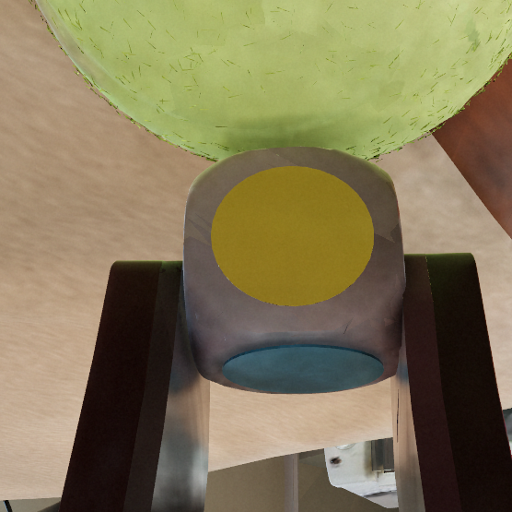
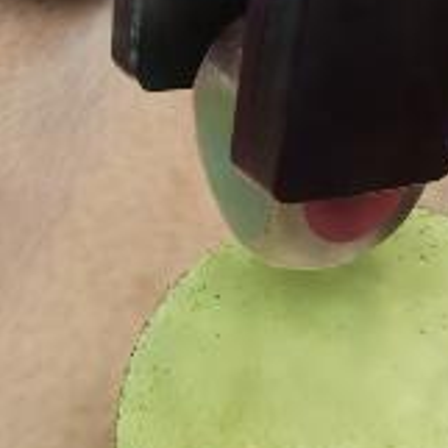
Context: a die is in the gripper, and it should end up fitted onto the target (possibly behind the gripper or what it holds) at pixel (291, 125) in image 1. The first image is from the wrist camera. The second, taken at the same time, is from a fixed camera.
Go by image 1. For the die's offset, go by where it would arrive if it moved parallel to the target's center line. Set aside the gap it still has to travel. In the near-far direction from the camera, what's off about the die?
It's too far from the camera.
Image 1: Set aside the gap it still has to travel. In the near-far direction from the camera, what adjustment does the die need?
Move it nearer the camera.
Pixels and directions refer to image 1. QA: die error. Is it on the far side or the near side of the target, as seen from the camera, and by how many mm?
Far side, 3.7 mm
